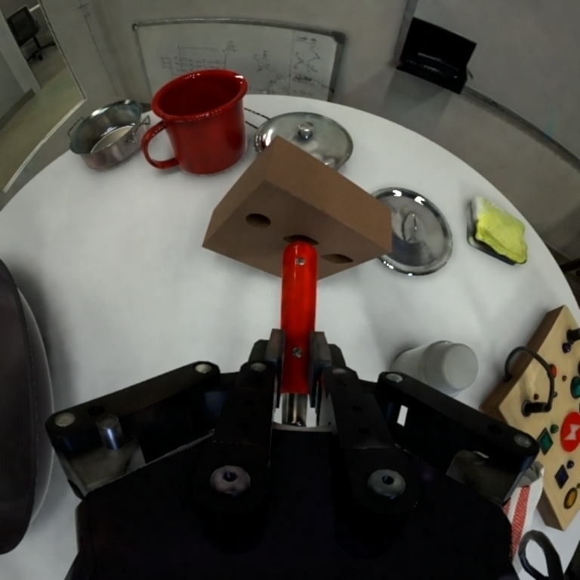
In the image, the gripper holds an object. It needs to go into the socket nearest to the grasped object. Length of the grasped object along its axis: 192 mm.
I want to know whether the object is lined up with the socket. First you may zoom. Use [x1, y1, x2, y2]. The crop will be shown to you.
[220, 220, 370, 370]
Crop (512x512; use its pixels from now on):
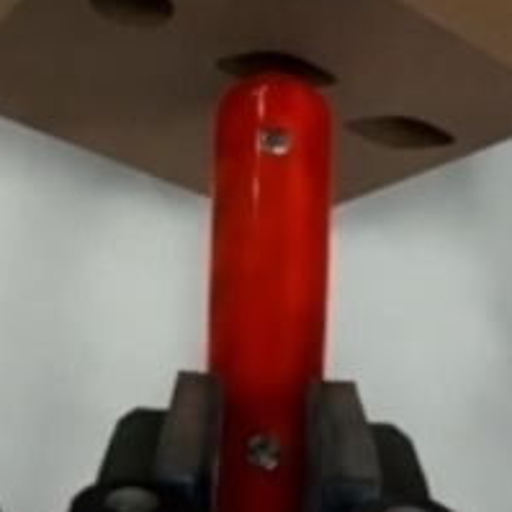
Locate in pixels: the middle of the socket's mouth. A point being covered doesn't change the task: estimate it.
x=275, y=72
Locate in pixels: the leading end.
x=275, y=78
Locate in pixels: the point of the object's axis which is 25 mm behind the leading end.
x=271, y=205
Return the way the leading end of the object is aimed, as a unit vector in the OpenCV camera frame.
[0.05, -0.89, 0.45]
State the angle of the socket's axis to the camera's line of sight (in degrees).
60
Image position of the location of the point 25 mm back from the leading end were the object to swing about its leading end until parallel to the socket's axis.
x=255, y=211
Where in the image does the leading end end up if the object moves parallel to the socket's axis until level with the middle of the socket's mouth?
x=276, y=71
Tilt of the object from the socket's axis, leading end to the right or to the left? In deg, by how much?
5° left
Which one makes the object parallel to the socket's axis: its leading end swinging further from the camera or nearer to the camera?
Nearer
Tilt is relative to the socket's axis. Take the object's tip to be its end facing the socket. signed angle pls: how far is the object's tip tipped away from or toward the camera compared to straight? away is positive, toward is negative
+6°
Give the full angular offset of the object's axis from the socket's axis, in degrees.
8
